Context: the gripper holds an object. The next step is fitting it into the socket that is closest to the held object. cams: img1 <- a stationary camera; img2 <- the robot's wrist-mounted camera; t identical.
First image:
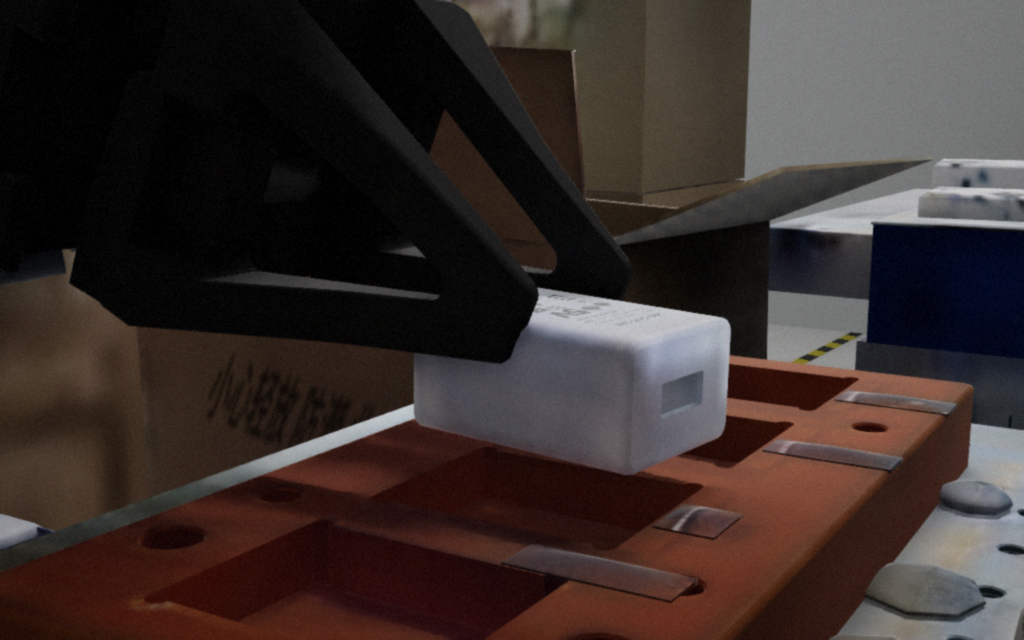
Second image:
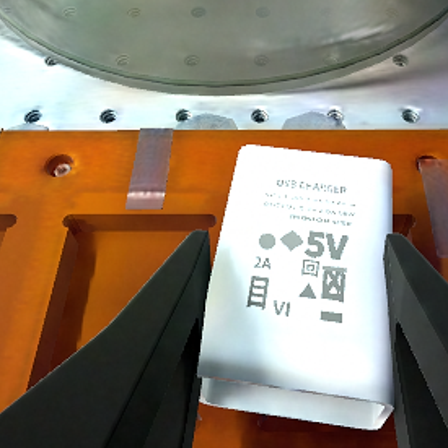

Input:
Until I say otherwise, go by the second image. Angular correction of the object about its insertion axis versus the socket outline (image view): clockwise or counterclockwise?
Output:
counterclockwise
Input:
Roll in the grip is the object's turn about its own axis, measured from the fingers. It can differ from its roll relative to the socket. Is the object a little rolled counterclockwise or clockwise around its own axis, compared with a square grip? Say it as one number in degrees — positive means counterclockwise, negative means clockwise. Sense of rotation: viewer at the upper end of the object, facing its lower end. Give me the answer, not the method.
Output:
-6
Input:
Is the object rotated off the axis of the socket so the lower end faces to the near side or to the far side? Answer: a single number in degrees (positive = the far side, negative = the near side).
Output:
-1
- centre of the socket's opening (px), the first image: (539, 491)
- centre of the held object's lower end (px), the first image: (570, 433)
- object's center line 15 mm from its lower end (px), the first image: (572, 352)
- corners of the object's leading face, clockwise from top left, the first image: (416, 429), (526, 395), (727, 437), (626, 480)
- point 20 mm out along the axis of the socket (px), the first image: (540, 380)
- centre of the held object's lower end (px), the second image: (300, 295)
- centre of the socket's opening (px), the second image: (345, 310)
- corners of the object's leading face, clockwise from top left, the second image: (244, 192), (378, 208), (374, 430), (202, 404)
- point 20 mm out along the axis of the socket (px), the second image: (354, 277)
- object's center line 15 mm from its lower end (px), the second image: (303, 268)
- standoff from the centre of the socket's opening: 8.3 mm
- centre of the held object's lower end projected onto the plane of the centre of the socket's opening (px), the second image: (299, 308)
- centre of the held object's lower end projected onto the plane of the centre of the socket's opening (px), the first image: (569, 477)
